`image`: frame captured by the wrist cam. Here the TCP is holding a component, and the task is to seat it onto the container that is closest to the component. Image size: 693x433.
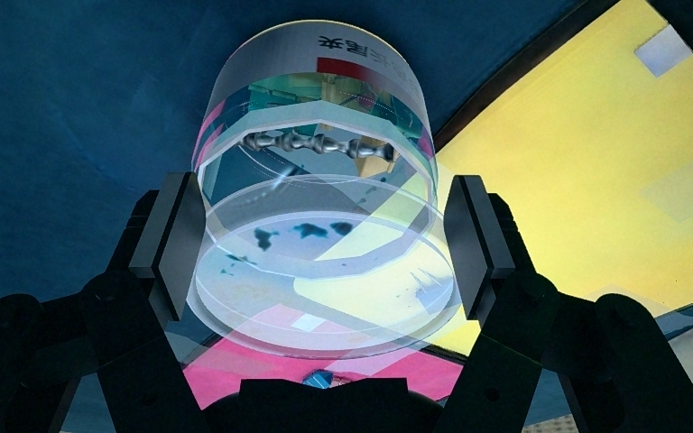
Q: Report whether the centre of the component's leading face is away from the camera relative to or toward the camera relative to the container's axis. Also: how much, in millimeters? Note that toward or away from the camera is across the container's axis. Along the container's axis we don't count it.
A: Away, 9.0 mm
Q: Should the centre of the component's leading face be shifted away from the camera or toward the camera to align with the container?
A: Toward
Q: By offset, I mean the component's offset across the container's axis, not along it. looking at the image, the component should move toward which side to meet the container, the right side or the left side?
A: the left side
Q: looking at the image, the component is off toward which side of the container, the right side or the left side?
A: the right side
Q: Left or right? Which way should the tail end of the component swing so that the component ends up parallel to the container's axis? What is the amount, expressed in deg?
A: 0°
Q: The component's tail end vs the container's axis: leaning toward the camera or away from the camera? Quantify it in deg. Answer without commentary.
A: Toward, 1°
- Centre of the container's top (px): (315, 216)
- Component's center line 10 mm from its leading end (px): (325, 293)
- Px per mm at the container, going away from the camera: 1.6
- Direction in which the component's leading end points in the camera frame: [-0.01, -0.75, 0.66]
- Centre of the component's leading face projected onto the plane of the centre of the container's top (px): (327, 230)
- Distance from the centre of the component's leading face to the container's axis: 10.2 mm
